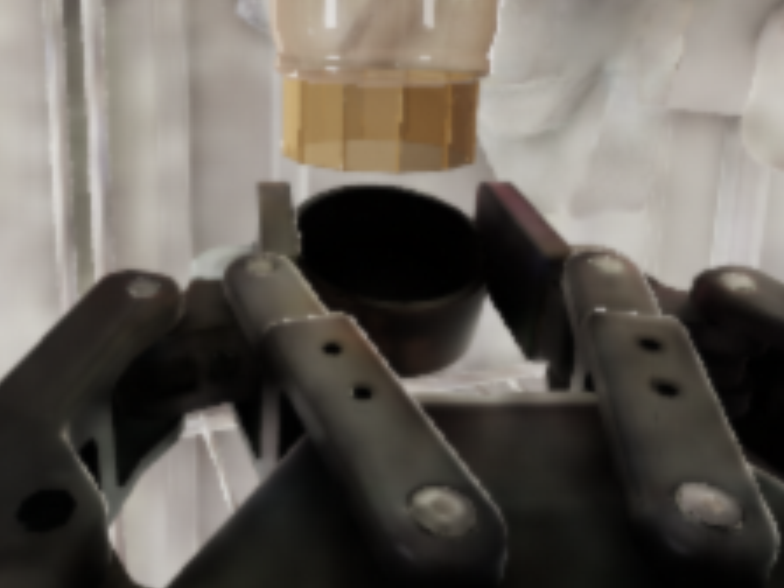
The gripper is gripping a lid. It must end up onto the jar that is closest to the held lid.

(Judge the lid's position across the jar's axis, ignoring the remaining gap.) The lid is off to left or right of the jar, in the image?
Right
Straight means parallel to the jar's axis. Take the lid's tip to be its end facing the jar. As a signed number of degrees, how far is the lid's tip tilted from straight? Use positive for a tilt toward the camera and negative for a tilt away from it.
+19.8°
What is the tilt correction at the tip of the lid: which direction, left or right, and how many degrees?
Left, 4.7°
